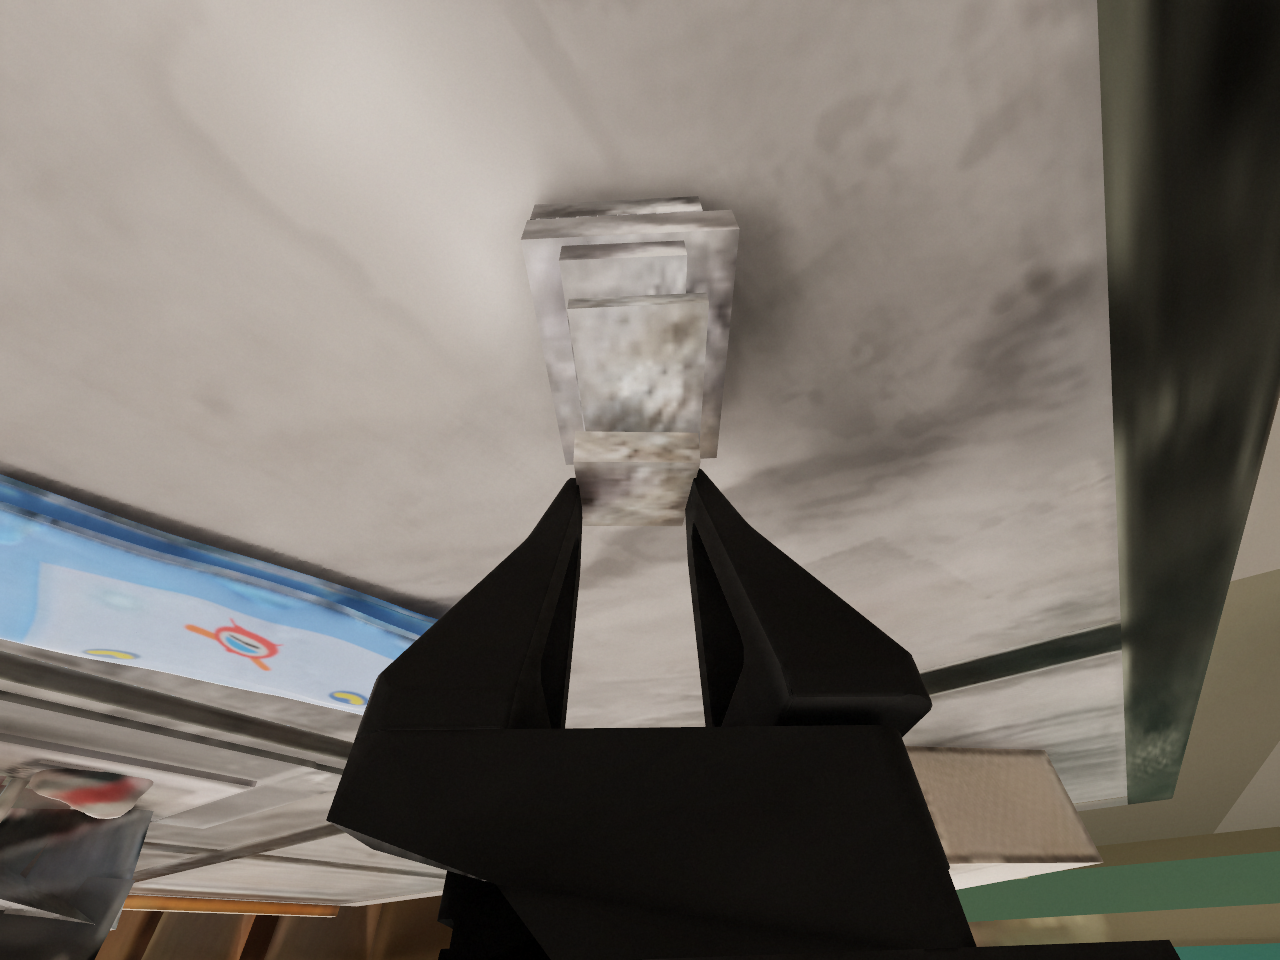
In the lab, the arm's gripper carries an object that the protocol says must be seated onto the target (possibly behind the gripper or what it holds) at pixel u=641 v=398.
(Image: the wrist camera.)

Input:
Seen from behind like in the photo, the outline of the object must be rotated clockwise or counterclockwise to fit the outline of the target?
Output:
counterclockwise
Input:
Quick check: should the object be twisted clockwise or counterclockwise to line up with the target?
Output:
counterclockwise
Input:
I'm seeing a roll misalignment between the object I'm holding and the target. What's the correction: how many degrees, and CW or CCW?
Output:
4° CCW
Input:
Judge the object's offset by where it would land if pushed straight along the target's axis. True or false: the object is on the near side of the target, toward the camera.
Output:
False
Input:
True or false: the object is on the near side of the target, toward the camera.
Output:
False
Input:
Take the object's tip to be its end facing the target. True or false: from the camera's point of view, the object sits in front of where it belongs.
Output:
False
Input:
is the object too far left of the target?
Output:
yes
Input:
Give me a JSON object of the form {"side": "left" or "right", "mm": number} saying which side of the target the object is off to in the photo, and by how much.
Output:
{"side": "left", "mm": 2.7}
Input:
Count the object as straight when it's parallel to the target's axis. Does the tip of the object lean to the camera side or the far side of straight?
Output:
It leans to the camera side, by 15°.
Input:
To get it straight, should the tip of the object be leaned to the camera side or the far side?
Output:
Lean it 15° to the far side.
